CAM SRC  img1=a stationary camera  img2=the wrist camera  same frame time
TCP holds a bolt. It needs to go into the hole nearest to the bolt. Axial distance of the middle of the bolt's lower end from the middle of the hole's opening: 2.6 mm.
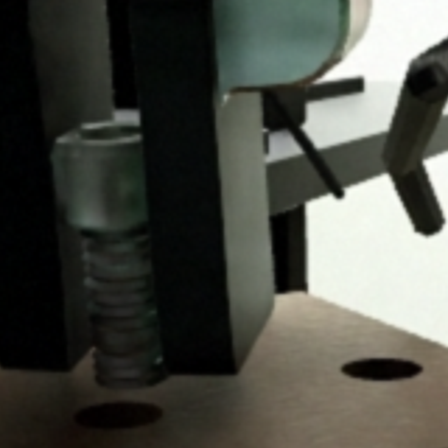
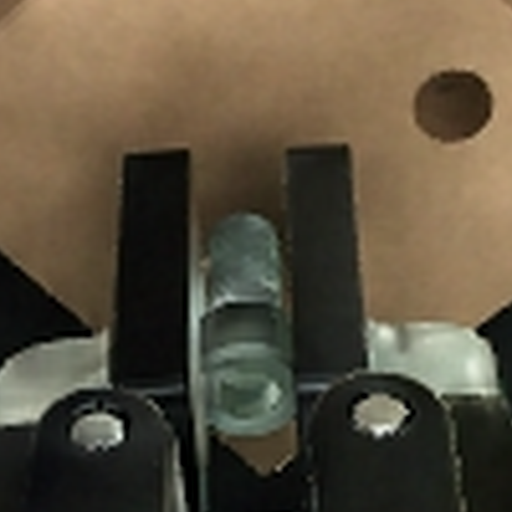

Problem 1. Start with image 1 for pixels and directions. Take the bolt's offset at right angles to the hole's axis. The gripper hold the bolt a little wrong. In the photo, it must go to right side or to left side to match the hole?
Left side
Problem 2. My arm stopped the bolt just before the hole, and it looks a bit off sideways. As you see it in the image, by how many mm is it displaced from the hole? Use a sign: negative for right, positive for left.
-2 mm
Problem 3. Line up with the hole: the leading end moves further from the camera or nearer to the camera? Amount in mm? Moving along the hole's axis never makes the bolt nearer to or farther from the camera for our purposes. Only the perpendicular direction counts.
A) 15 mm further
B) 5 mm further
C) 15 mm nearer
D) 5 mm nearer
D
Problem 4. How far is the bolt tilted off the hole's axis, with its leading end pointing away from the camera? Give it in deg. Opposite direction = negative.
6
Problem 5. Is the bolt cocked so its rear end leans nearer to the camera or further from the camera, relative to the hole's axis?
nearer
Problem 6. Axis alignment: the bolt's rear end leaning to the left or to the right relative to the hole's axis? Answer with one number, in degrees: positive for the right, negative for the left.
-2
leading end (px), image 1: (133, 374)
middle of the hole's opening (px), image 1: (118, 415)
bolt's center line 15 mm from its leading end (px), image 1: (120, 231)
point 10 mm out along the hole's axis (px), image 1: (113, 315)
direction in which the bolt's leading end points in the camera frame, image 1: [0.06, 0.95, 0.29]
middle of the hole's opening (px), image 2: (244, 265)
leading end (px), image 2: (243, 241)
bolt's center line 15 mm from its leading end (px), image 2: (245, 331)
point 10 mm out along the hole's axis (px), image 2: (246, 315)
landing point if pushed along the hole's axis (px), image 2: (242, 228)
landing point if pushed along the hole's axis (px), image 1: (134, 399)
